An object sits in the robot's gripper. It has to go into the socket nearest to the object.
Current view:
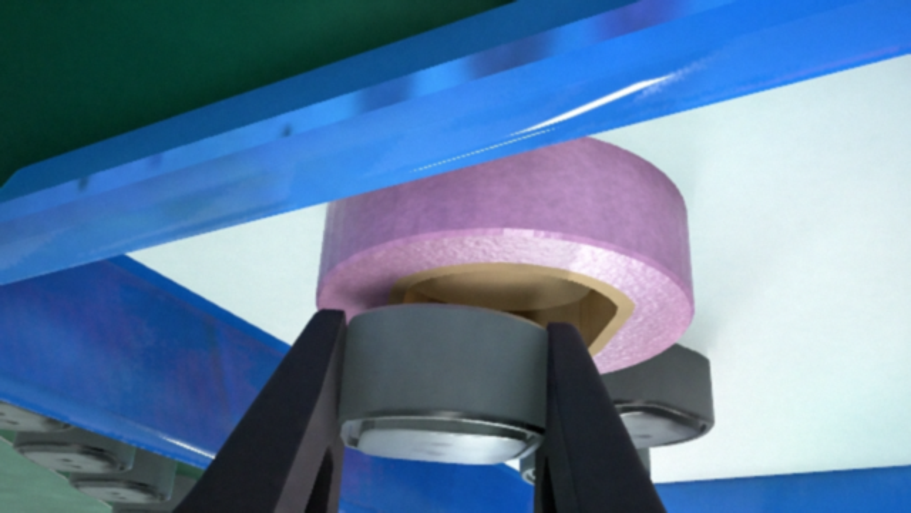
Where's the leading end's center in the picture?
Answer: (445, 336)

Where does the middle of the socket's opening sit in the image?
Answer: (502, 322)

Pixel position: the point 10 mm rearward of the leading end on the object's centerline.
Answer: (440, 417)

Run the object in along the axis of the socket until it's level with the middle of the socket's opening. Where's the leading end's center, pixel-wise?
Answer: (447, 300)

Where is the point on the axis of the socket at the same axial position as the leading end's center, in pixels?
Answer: (501, 356)

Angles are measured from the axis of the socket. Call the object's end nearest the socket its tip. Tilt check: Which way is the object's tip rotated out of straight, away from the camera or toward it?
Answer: The tip is rotated 5° toward the camera.

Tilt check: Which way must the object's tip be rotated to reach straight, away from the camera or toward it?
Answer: The tip must be rotated 5° away from the camera.

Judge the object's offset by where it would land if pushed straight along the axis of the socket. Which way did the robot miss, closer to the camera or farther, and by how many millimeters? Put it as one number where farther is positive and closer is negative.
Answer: -6.2 mm

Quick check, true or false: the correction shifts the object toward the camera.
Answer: False

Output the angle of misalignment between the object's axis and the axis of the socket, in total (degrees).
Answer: 5
